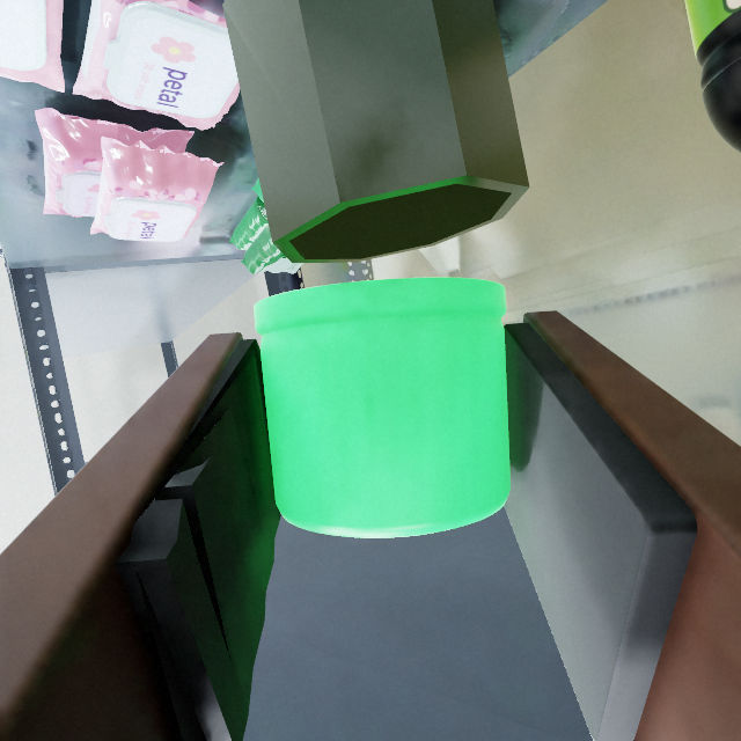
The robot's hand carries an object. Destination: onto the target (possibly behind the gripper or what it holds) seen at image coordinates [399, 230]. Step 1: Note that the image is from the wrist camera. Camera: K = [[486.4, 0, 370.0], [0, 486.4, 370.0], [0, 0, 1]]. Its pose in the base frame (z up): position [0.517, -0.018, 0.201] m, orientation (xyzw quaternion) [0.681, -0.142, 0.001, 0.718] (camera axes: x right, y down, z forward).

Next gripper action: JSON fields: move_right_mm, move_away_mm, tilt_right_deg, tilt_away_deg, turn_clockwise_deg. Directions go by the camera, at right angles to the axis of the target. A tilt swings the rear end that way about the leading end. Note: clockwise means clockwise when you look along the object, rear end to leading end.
{"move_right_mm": 3.7, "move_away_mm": -12.1, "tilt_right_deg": 8, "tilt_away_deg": 1, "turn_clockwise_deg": 0}

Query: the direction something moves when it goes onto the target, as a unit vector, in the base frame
[0.00, 0.00, -1.00]

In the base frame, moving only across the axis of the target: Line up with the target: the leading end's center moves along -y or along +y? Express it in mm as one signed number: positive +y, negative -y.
+11.5

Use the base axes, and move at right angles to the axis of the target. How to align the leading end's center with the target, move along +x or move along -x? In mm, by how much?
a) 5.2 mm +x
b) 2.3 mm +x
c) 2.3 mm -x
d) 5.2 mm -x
a
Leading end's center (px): x=378, y=299
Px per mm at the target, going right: 10.2
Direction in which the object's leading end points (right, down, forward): [-0.07, -1.00, -0.02]
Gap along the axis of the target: 4.9 mm
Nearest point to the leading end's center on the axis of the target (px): x=409, y=279
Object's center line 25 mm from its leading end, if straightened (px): x=419, y=495
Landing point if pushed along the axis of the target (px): x=370, y=260
